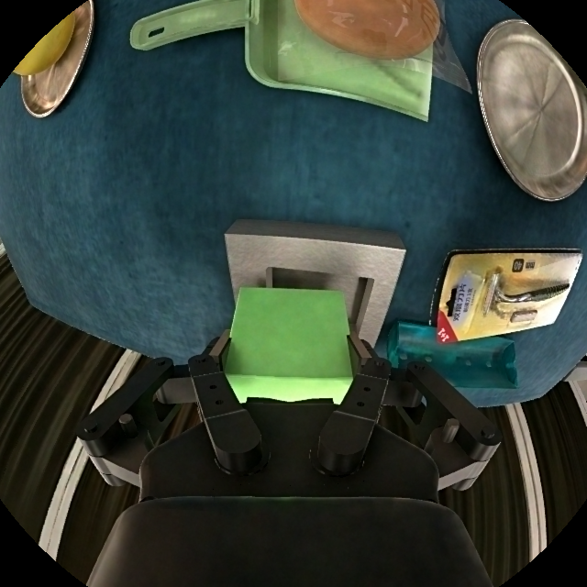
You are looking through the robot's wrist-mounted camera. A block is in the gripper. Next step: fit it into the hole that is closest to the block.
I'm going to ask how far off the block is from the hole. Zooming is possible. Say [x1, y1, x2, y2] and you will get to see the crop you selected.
[170, 180, 430, 440]
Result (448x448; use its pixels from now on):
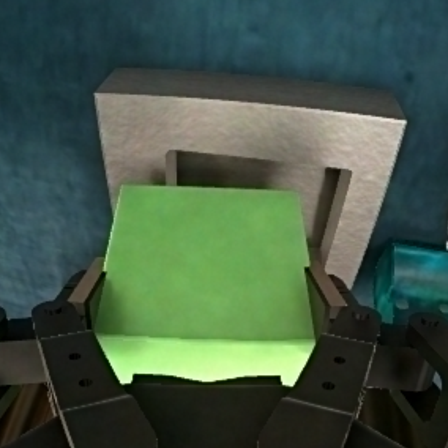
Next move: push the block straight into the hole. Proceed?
Not yet. Tilt the block's rear end 6 degrees left and 5 degrees towards the camera, pivoting on its leading end. Move the block 18.4 mm right and 6.6 mm towards the camera. Then slide it straight in.
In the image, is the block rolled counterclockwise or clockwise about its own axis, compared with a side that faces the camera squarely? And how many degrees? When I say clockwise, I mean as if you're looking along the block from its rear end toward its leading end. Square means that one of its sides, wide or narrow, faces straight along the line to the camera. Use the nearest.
counterclockwise, 2 degrees
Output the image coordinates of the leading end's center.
[207, 235]
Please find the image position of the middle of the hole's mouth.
[252, 221]
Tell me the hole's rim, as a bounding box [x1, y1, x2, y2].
[163, 148, 353, 277]
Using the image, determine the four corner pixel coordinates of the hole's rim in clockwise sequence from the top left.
[163, 148], [353, 167], [322, 277], [171, 261]
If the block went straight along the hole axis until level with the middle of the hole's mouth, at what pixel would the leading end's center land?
[209, 225]
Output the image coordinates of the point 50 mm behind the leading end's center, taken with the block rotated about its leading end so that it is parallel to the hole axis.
[187, 329]
